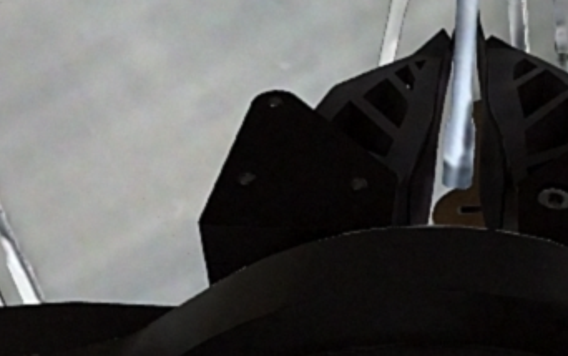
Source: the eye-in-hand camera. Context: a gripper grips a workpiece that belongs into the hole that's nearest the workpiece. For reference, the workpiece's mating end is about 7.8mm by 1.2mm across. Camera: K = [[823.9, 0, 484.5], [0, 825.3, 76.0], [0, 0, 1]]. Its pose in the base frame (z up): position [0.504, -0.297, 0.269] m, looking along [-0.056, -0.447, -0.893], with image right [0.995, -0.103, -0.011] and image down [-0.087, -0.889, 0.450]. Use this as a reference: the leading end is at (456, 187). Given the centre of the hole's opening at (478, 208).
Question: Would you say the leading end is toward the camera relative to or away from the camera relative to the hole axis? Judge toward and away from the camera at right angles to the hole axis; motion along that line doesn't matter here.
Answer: away
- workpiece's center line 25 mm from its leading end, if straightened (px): (445, 104)
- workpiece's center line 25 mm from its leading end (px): (461, 109)
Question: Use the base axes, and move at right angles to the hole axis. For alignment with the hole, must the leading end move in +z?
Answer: yes
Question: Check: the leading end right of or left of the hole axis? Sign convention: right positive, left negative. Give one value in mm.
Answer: -5.1
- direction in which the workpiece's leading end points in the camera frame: [-0.06, 0.85, 0.53]
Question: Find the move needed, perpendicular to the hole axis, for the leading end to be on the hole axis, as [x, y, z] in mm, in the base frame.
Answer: [5.6, 0.0, 5.1]
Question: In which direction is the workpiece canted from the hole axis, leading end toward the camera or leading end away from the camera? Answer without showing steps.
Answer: away
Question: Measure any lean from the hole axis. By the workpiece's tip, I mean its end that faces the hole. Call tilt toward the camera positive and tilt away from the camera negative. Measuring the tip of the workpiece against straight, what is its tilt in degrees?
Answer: -6°
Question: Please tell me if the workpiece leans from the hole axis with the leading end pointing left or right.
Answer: left
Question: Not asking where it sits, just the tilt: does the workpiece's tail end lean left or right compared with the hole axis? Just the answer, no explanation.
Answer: right
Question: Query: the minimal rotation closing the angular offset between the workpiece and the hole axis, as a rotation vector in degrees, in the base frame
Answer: [-5, 0, 9]
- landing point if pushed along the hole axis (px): (458, 199)
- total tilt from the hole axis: 10°
